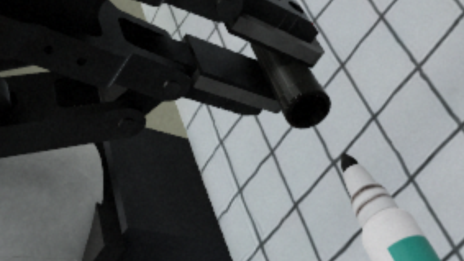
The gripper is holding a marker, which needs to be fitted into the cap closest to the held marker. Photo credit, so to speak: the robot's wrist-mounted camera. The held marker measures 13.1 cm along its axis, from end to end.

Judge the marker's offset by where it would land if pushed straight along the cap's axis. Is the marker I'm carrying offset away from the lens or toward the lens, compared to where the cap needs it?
It's offset away from the lens.
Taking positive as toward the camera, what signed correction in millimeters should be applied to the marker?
+1.9 mm
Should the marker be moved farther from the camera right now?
No
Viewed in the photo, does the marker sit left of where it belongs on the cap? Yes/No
No
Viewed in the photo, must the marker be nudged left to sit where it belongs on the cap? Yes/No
Yes
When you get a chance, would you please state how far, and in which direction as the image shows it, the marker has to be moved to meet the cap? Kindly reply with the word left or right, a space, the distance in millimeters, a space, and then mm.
left 2.4 mm
